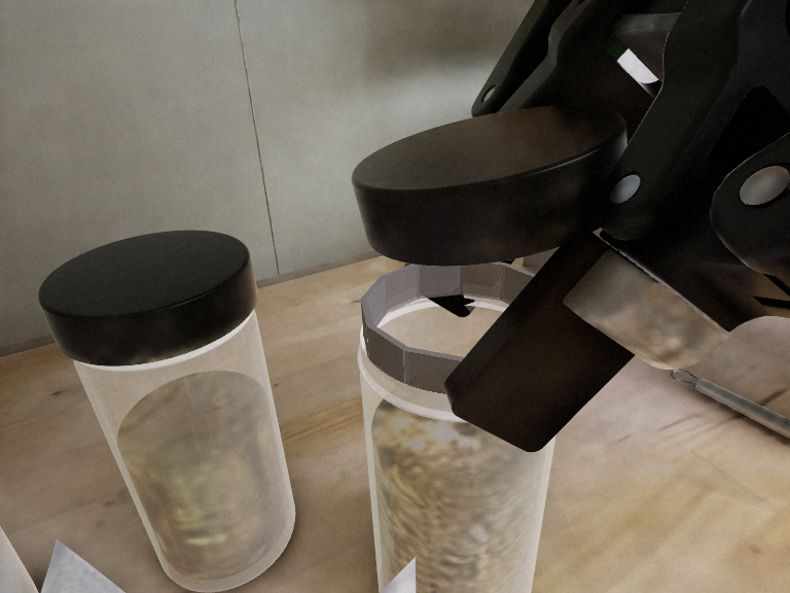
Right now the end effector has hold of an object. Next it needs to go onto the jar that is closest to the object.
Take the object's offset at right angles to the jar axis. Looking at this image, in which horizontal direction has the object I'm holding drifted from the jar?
To the right.

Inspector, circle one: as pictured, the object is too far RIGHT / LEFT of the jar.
Right

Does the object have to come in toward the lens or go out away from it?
in

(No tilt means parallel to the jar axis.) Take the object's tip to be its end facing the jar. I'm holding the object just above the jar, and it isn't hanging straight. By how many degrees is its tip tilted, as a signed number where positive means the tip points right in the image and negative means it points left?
11°

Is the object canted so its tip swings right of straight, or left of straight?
Right

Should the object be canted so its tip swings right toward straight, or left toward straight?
Left
